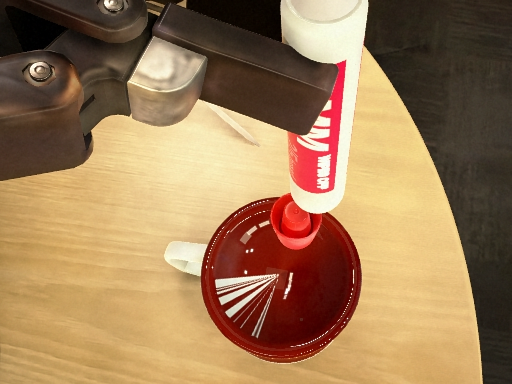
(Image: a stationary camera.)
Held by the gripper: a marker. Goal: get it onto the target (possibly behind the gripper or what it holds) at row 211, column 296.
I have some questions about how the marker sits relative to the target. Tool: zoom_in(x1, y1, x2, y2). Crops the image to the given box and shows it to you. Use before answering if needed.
zoom_in(270, 130, 370, 230)
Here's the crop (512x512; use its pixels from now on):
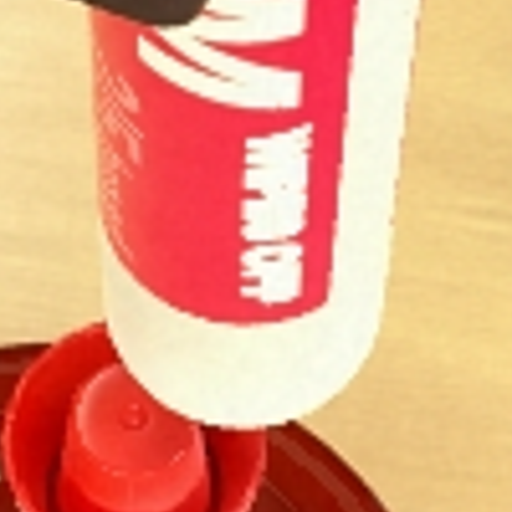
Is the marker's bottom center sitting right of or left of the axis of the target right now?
right
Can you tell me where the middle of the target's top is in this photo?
(133, 416)
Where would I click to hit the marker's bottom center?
(242, 304)
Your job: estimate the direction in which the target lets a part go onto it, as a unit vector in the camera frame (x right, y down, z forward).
[0.06, 0.33, 0.94]
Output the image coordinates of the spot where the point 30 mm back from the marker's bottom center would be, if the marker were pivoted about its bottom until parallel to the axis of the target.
(267, 126)
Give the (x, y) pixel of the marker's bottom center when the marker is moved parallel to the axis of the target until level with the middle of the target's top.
(233, 361)
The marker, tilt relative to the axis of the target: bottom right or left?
right
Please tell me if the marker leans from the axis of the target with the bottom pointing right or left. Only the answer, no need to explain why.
right
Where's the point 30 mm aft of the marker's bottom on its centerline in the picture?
(250, 93)
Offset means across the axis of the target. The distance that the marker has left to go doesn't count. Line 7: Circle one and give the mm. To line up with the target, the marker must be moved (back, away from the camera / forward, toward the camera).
Forward, toward the camera, 4.7 mm
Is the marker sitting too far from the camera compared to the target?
Yes
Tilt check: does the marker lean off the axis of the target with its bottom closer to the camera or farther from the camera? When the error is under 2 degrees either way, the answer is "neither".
closer
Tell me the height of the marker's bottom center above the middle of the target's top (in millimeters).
12.1 mm
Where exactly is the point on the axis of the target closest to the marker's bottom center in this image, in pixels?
(135, 362)
